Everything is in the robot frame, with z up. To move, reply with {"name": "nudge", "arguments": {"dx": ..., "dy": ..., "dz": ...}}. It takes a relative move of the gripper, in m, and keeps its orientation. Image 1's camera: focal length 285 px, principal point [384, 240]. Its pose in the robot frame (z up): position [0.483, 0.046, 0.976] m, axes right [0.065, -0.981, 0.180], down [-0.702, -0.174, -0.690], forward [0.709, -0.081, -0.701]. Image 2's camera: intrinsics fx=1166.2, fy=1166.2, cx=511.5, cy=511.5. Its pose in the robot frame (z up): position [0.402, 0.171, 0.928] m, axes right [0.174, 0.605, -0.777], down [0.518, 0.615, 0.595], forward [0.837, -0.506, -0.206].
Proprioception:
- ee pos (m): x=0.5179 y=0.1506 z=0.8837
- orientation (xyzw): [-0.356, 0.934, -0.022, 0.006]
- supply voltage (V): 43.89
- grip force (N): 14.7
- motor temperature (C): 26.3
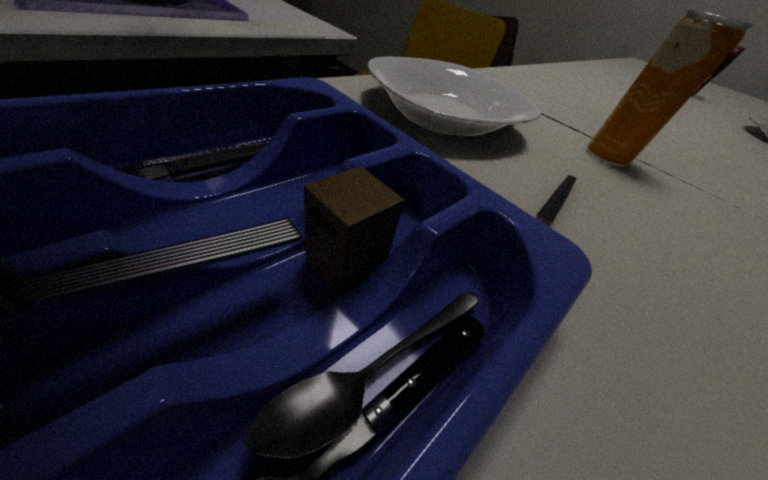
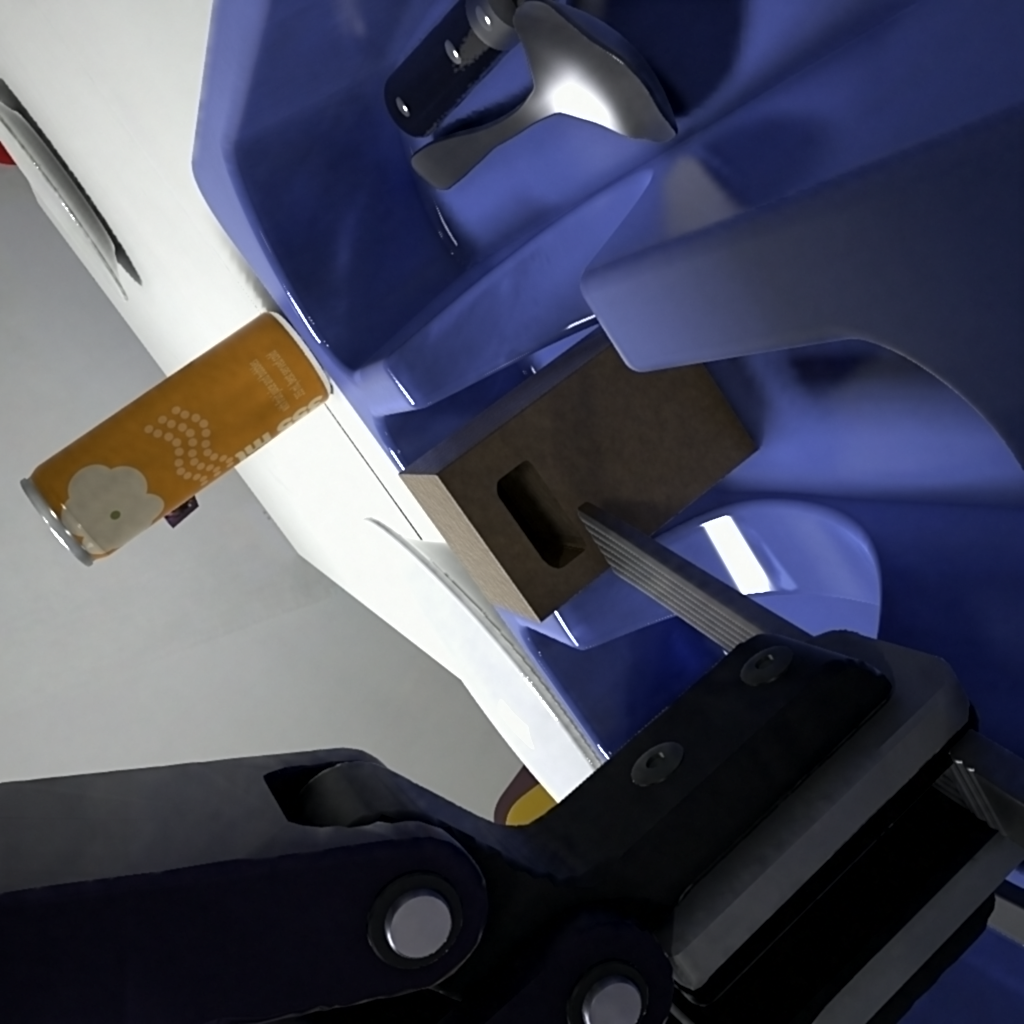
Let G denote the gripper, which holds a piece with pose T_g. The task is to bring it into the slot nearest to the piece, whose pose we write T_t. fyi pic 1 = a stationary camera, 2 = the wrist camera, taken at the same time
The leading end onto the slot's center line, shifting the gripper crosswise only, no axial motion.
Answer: {"name": "nudge", "arguments": {"dx": -0.0051, "dy": -0.0056, "dz": 0.0045}}
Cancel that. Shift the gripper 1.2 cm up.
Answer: {"name": "nudge", "arguments": {"dx": 0.0000, "dy": 0.0000, "dz": 0.0120}}
